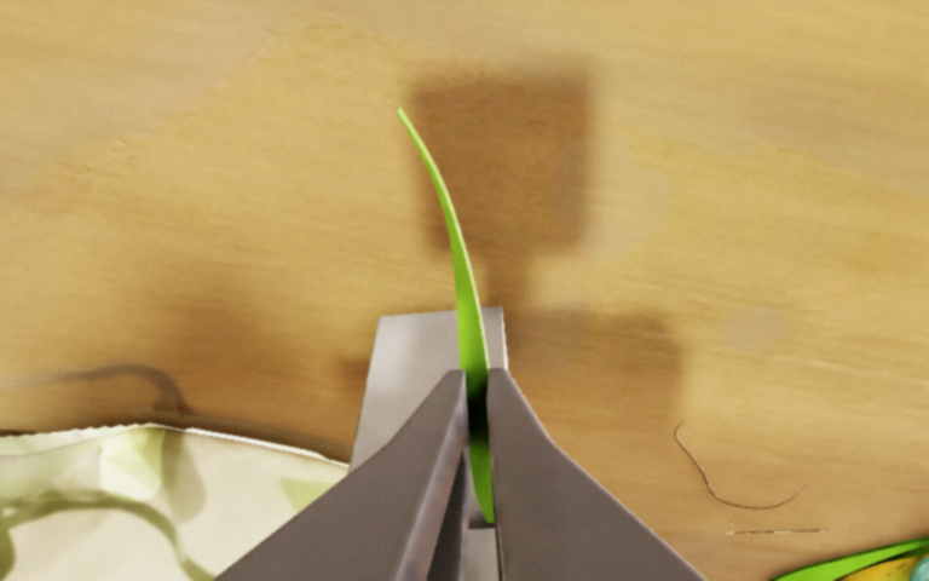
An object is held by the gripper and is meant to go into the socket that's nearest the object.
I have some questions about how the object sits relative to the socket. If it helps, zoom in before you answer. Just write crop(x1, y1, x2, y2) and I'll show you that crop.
crop(380, 391, 570, 581)
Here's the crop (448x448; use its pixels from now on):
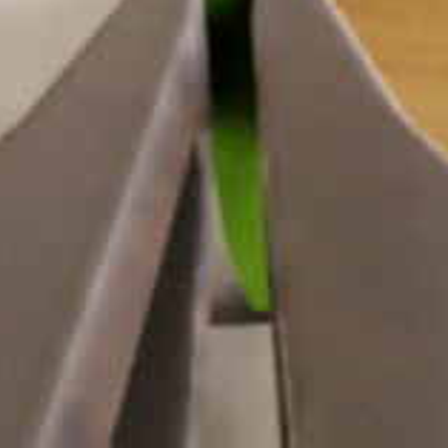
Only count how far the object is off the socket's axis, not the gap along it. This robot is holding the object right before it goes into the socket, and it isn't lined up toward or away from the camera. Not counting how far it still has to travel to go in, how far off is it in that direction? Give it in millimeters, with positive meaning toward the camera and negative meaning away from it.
+2.1 mm
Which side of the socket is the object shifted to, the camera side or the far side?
The camera side, 2.1 mm.
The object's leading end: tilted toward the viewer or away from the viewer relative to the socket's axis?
Toward
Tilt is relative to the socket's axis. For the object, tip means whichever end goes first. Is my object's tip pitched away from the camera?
No.
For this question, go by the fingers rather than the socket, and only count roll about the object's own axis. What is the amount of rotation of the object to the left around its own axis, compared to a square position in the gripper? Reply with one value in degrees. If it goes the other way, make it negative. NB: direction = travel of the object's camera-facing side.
+9
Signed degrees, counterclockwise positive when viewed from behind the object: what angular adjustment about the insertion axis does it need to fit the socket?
+10
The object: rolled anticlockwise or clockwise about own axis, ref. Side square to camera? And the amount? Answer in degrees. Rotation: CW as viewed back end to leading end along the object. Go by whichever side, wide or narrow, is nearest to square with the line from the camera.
Clockwise, 15°
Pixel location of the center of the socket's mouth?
(235, 303)
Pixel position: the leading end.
(265, 302)
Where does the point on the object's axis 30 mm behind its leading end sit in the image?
(225, 13)
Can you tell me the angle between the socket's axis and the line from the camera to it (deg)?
35°
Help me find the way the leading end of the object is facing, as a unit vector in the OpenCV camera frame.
[0.12, 0.90, 0.42]
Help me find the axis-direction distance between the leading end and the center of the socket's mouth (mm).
2.5 mm
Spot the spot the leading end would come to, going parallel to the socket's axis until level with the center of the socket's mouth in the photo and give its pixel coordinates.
(268, 319)
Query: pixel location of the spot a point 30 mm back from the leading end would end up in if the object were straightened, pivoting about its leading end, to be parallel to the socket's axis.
(228, 61)
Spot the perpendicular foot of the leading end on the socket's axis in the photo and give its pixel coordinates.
(232, 286)
